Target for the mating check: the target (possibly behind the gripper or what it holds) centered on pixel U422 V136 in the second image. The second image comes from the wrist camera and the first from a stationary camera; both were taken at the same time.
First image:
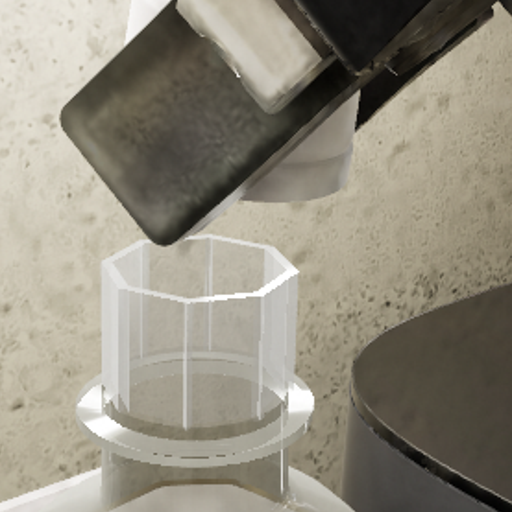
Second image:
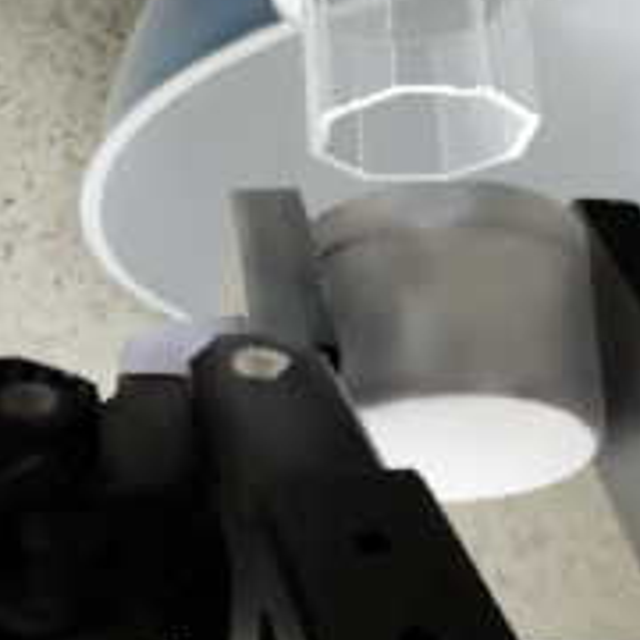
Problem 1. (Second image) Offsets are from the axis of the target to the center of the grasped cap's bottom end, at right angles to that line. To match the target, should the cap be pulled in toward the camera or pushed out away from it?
Pushed out

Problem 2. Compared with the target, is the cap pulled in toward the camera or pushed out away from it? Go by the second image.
Pulled in

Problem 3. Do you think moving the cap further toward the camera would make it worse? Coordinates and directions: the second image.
Yes

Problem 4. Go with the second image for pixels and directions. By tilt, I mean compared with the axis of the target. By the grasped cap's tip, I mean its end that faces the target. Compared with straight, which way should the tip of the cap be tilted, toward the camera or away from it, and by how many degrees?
Toward the camera, 8°
